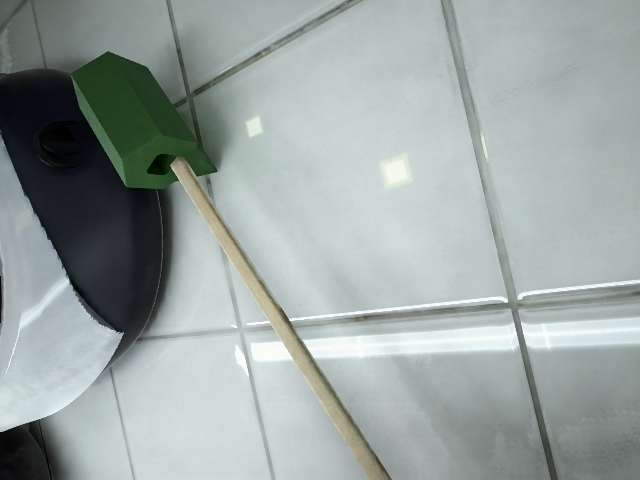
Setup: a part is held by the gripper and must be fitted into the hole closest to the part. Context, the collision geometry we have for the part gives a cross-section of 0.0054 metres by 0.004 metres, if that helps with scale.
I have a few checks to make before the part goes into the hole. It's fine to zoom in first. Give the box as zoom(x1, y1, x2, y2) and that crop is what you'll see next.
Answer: zoom(120, 120, 230, 230)
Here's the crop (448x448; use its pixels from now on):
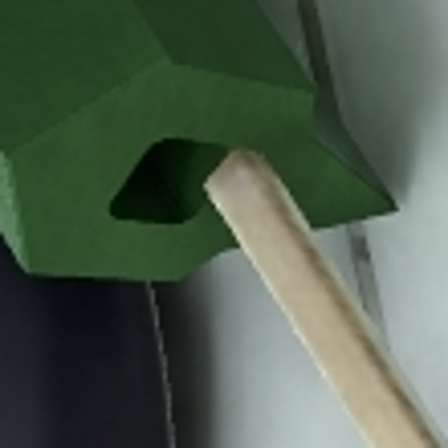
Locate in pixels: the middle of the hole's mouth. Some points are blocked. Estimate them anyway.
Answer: (173, 182)
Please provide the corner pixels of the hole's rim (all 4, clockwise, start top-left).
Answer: (157, 134), (245, 148), (188, 226), (99, 218)
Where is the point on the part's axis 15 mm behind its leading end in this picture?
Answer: (316, 298)
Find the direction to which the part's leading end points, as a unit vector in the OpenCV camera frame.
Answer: [-0.57, -0.79, 0.21]
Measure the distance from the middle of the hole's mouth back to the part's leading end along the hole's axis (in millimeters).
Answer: 4.4 mm
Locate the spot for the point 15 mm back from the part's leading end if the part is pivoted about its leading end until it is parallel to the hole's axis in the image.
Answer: (316, 298)
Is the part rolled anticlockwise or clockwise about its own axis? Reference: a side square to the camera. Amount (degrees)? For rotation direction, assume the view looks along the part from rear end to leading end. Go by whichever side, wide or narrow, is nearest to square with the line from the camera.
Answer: Anticlockwise, 32.4°
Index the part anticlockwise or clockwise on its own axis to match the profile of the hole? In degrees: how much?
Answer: Anticlockwise, 6.2°
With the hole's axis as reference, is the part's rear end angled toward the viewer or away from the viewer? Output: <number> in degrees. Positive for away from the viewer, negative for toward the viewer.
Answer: -0.2
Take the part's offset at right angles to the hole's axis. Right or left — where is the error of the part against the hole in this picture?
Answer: Right
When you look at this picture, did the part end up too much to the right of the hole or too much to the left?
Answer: right
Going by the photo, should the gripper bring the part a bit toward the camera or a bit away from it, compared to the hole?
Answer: A bit away from the camera, 3.6 mm.
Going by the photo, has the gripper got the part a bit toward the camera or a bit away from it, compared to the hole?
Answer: A bit toward the camera, 3.6 mm.
